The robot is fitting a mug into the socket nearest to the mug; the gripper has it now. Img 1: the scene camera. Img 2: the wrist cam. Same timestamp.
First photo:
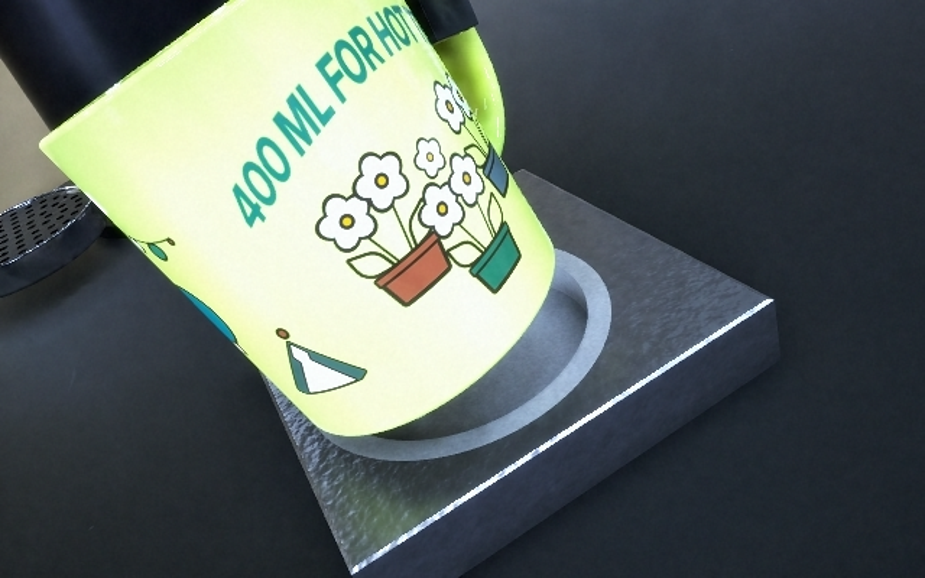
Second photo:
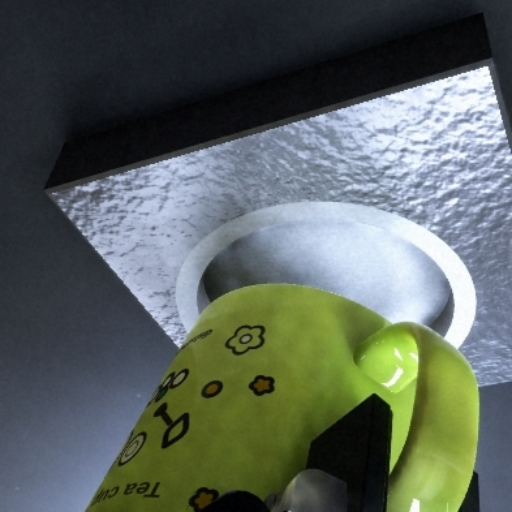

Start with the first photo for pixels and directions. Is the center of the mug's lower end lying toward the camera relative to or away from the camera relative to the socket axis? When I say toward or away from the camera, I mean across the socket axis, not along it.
Toward

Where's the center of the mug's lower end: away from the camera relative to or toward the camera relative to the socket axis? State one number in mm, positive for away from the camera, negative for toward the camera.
-12

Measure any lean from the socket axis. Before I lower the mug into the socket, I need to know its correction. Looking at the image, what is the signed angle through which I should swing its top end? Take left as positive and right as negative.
-13°

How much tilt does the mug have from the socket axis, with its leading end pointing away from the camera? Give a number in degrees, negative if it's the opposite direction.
-6

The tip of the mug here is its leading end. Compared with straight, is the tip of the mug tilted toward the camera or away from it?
The tip is tilted 6° toward the camera.
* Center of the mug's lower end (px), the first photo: (426, 321)
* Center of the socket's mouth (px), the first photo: (452, 335)
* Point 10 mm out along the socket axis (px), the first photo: (442, 311)
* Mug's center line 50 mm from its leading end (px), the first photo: (318, 183)
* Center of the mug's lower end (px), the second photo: (312, 375)
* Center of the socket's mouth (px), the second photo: (325, 312)
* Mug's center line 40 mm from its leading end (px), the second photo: (272, 480)
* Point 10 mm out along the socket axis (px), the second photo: (324, 336)
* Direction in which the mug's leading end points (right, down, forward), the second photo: [0.26, -0.64, 0.72]
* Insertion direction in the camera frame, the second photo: [0.03, -0.72, 0.70]
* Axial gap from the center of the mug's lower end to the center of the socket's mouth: 17 mm
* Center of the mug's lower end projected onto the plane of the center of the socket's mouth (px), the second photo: (315, 335)
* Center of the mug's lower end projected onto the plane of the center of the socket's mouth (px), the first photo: (445, 364)

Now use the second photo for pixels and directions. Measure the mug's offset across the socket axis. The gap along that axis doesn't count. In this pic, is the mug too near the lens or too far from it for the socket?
Too far

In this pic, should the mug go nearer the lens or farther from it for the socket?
Nearer
